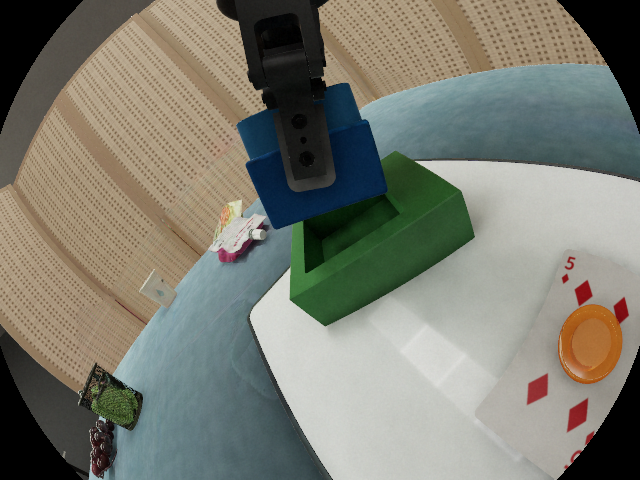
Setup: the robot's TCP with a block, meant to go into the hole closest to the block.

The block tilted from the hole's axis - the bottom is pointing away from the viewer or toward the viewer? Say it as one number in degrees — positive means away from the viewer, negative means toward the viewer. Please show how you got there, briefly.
Bottom at (327,195)
10 mm back along its center line: (322,180)
If it were straight, that would be at (318,183)
The difference has a component of 0.4 px away from the viewer
At about 0.48 px/mm, that's 0.4 / 0.48 = 0.8 mm
Its rear end leans asin(0.8 / 10) = 5° that way, so its bottom points toward the viewer
Answer: -5
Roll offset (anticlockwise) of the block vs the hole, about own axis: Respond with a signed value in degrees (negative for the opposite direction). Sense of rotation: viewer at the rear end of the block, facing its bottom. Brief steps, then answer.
Across its bottom, its midline runs from (281,211) to (374,180)
Matched to the hole, that would run from (281,211) to (374,180)
So it's rolled about 0°
Answer: 0
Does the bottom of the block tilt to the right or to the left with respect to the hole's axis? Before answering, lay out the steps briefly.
Bottom at (327,195)
10 mm back along its center line: (322,180)
If it were straight, that would be at (318,183)
The difference has a component of 5.1 px to the right
At about 1.62 px/mm, that's 5.1 / 1.62 = 3.1 mm
Its rear end leans asin(3.1 / 10) = 18° that way, so its bottom points to the left
Answer: Left
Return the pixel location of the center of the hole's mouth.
(343,216)
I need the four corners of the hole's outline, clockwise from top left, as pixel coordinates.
(303,220), (371,173), (405,210), (304,274)
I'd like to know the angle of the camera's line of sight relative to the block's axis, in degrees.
74°
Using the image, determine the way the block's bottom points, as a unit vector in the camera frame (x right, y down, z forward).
[0.33, 0.84, 0.43]
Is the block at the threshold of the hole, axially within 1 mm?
No
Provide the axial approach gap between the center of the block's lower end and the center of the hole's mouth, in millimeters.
18.3 mm
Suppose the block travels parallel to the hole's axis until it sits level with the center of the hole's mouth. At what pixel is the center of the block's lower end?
(343,215)
